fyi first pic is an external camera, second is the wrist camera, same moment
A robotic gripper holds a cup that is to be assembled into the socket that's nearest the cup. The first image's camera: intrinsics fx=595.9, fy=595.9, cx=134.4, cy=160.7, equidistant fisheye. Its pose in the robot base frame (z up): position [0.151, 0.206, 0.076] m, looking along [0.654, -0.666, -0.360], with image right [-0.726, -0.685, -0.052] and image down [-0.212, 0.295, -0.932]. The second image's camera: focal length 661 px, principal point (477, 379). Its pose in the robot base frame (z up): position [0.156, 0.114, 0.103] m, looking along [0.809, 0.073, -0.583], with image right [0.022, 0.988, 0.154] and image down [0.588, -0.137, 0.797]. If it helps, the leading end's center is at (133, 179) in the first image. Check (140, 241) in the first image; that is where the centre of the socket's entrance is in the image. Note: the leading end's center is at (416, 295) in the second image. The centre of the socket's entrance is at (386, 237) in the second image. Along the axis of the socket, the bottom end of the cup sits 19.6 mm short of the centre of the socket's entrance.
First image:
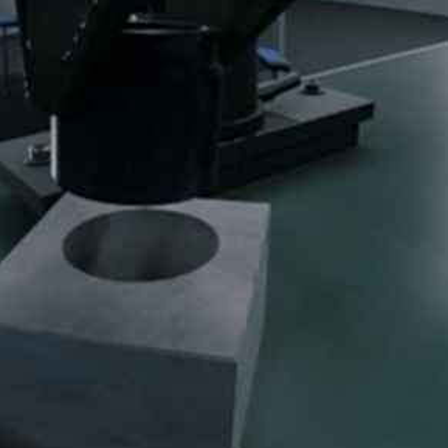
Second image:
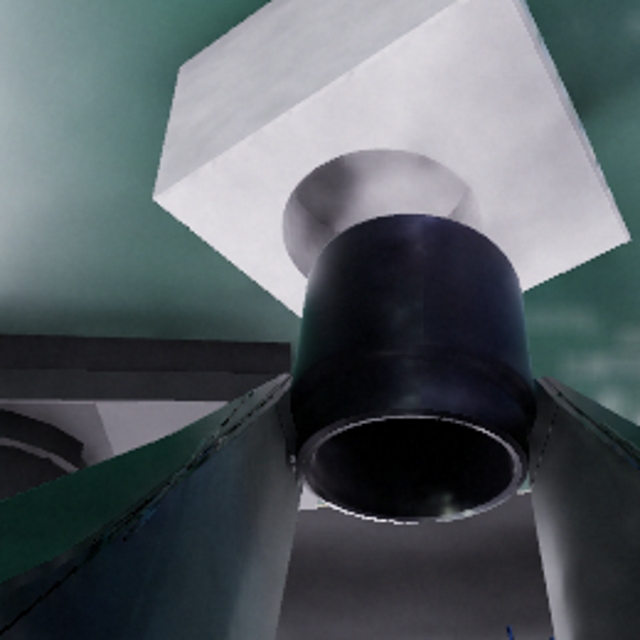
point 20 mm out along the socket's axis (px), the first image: (136, 169)
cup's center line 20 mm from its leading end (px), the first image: (136, 95)
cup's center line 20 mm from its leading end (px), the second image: (416, 386)
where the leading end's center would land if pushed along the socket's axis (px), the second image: (406, 223)
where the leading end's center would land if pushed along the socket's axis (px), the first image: (138, 251)
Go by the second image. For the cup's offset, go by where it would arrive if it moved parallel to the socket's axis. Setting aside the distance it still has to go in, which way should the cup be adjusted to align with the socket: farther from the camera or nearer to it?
Farther
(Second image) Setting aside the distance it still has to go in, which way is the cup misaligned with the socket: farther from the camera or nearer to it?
Nearer
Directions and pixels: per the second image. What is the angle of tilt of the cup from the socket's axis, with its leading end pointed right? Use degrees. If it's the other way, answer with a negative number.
6
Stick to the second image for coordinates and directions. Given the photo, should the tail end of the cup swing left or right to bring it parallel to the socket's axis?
right
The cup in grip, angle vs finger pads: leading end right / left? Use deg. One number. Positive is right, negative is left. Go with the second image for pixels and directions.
-1
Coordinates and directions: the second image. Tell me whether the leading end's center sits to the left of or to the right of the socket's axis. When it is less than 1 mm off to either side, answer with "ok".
right
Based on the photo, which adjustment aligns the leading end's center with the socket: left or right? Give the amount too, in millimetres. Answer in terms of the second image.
4.1 mm left
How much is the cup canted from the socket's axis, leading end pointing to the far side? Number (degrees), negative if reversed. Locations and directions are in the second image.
1
